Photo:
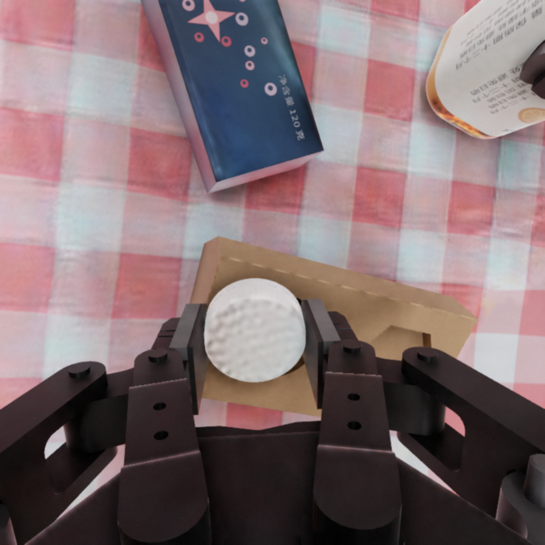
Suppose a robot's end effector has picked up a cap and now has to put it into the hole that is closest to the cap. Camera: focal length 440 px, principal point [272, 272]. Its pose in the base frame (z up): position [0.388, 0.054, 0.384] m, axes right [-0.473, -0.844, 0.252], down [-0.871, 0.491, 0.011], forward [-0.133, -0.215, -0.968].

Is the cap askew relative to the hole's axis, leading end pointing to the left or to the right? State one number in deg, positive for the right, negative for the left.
+5
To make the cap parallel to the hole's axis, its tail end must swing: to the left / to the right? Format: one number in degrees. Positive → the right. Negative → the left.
+5
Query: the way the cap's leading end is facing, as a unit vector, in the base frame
[0.26, -0.35, -0.90]
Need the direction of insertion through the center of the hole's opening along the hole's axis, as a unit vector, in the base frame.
[0.30, -0.26, -0.92]
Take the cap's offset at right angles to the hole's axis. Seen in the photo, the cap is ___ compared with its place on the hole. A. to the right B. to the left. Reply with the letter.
B
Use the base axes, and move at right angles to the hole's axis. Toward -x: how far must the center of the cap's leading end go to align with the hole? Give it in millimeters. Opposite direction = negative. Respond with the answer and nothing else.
+12.3
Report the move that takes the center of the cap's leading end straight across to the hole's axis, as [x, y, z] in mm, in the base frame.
[-12.3, -2.7, -3.3]
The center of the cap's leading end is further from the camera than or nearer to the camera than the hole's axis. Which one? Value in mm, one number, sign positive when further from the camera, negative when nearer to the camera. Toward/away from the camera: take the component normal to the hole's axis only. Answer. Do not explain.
-12.0
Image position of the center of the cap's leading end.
[254, 322]
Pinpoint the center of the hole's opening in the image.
[272, 337]
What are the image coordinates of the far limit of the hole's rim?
[281, 375]
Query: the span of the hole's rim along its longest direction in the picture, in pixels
98 px
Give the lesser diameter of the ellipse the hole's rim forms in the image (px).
83 px
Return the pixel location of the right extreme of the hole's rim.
[319, 325]
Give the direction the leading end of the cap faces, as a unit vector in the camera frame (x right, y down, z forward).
[-0.06, -0.41, 0.91]
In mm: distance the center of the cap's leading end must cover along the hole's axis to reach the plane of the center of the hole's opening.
5.3 mm
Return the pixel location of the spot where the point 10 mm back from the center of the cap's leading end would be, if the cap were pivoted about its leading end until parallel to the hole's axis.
[258, 336]
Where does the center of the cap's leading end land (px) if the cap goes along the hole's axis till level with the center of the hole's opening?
[253, 314]
